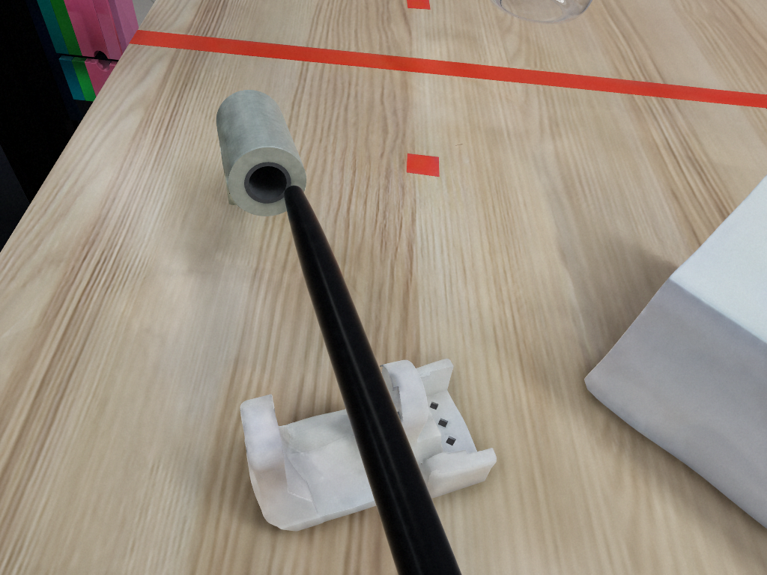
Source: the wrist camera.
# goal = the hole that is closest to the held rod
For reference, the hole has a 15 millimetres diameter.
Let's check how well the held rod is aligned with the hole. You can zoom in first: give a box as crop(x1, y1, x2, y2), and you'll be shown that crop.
crop(220, 120, 370, 270)
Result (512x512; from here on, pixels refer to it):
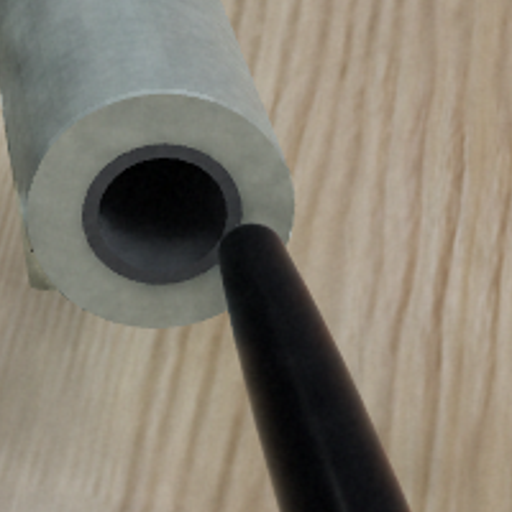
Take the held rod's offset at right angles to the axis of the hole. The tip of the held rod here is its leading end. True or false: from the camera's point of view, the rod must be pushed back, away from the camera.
True
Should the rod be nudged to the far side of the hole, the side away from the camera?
Yes
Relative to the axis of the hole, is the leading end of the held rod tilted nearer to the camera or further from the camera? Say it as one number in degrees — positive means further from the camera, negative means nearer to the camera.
-1
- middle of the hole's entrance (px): (163, 215)
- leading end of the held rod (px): (247, 242)
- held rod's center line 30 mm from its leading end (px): (301, 395)
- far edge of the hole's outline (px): (180, 268)
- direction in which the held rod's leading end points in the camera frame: [-0.30, -0.64, 0.71]
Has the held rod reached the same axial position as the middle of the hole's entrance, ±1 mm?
no
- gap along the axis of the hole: 15.0 mm
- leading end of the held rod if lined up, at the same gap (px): (182, 280)
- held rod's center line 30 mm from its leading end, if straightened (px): (299, 390)
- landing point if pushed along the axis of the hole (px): (224, 178)
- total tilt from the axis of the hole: 1°
